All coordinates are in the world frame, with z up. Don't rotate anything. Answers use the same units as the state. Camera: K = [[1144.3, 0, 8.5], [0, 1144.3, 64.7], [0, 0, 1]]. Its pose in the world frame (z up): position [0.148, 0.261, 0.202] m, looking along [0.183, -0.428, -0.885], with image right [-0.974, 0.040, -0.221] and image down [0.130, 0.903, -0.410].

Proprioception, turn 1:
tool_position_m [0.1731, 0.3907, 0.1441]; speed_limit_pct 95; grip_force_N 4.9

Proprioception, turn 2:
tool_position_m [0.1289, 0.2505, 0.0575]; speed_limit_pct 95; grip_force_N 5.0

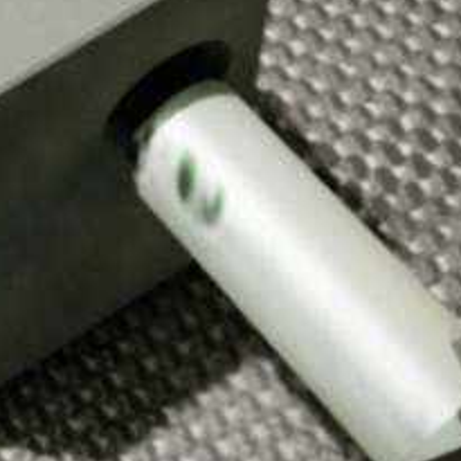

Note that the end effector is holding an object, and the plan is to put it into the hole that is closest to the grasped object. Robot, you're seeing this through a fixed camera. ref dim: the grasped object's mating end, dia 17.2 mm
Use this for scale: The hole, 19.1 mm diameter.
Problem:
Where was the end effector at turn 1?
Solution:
[0.1731, 0.3907, 0.1441]
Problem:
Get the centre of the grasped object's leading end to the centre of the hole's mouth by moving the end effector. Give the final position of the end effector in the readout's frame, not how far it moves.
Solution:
[0.1284, 0.2484, 0.0623]
